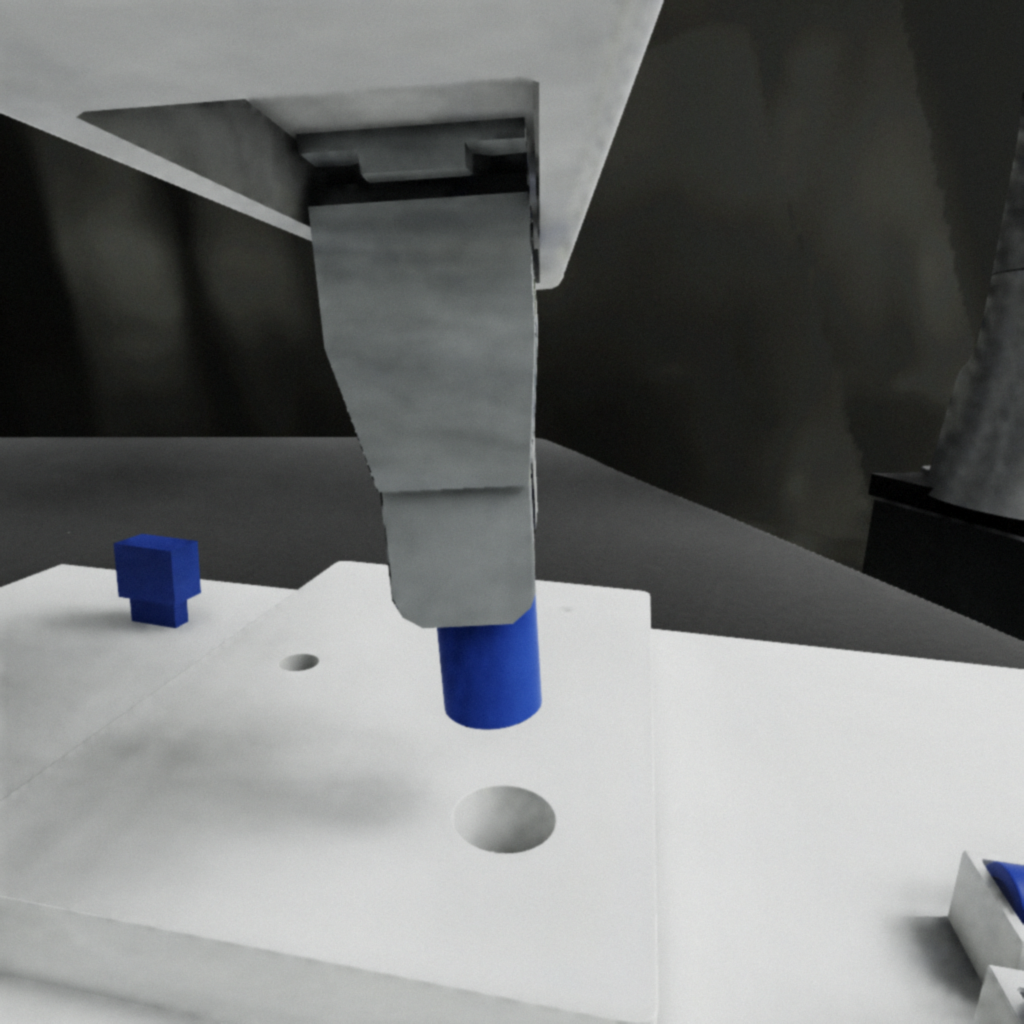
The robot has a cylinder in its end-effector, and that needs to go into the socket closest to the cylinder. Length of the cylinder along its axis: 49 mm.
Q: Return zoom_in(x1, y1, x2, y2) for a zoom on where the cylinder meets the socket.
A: zoom_in(320, 590, 690, 960)
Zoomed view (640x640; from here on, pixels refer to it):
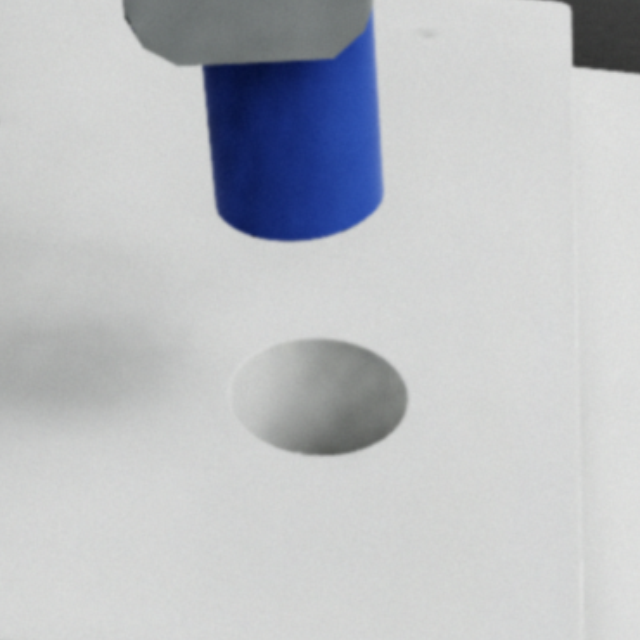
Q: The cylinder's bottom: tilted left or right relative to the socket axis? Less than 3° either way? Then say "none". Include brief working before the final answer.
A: Bottom at [300, 199]
10 mm back along its center line: [292, 100]
If it were straight, that would be at [304, 100]
The difference has a component of 11.5 px left
At about 10.89 px/mm, that's 11.5 / 10.89 = 1.1 mm
Its rear end leans asin(1.1 / 10) = 6° that way, so its bottom points right
Answer: right
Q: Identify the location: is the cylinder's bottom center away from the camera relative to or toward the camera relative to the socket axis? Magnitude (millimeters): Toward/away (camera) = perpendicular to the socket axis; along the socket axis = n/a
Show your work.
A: Bottom at [300, 199], socket at [318, 391]
Gap along the axis ≈ 18.9 mm
Pushed straight in, it lands at [293, 373]
Its miss has a component of 16.8 px away from the camera
Scale that way ≈ 6.74 px/mm
Offset = 16.8 / 6.74 = 2.5 mm
Answer: away, 2.5 mm
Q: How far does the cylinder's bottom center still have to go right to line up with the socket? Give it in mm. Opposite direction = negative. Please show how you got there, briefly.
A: Bottom at [300, 199], socket at [318, 391]
Gap along the axis ≈ 18.9 mm
Pushed straight in, it lands at [293, 373]
Its miss has a component of 26.0 px left
Scale that way ≈ 10.36 px/mm
Offset = 26.0 / 10.36 = 2.5 mm
Answer: 2.5
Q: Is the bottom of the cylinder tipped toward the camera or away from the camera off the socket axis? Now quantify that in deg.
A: 0°
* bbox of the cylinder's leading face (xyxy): [216, 159, 384, 244]
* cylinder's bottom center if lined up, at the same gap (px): [326, 213]
